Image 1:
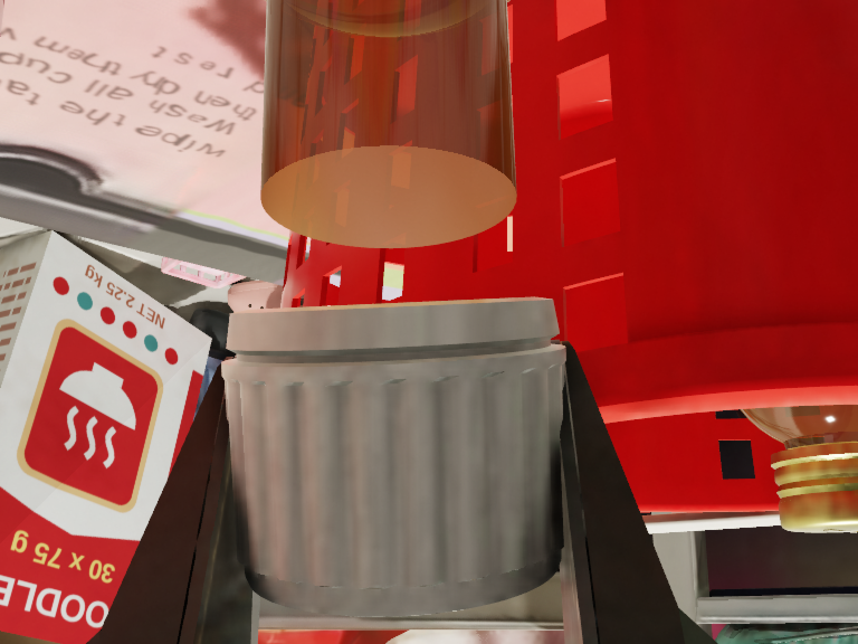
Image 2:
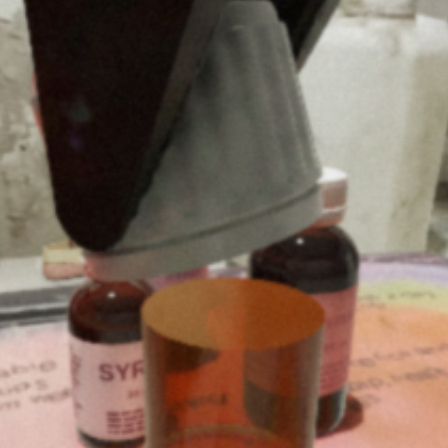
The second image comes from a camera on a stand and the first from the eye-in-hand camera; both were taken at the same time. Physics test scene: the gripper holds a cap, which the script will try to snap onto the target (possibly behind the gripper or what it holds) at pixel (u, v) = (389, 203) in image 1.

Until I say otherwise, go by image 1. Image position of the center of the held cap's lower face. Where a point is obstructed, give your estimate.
[392, 303]
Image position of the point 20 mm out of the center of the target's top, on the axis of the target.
[391, 413]
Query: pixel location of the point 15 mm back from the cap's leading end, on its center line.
[399, 458]
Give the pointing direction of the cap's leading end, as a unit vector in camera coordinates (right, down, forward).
[-0.04, -1.00, -0.02]
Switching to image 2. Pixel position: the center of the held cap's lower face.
[205, 242]
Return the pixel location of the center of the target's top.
[232, 309]
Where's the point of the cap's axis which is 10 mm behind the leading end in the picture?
[184, 167]
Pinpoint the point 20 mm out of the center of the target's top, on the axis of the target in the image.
[236, 156]
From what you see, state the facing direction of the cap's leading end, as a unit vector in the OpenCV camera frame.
[0.28, 0.93, 0.24]
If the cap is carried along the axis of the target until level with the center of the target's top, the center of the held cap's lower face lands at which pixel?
[205, 303]
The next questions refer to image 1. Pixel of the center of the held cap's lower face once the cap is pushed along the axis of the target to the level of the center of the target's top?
[391, 219]
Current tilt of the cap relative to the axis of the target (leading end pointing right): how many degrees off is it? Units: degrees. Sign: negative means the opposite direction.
-2
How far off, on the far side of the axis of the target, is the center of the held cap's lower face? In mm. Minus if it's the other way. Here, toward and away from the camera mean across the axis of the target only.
4
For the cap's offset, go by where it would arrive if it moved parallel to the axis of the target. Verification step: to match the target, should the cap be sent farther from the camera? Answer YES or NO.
NO
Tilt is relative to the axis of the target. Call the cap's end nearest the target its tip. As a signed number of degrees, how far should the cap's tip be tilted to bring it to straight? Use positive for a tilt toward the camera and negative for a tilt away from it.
-17°
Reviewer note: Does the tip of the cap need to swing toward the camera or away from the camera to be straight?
The tip needs to swing 17° away from the camera.
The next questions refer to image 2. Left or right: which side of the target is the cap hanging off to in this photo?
left
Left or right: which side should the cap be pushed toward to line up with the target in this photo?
right
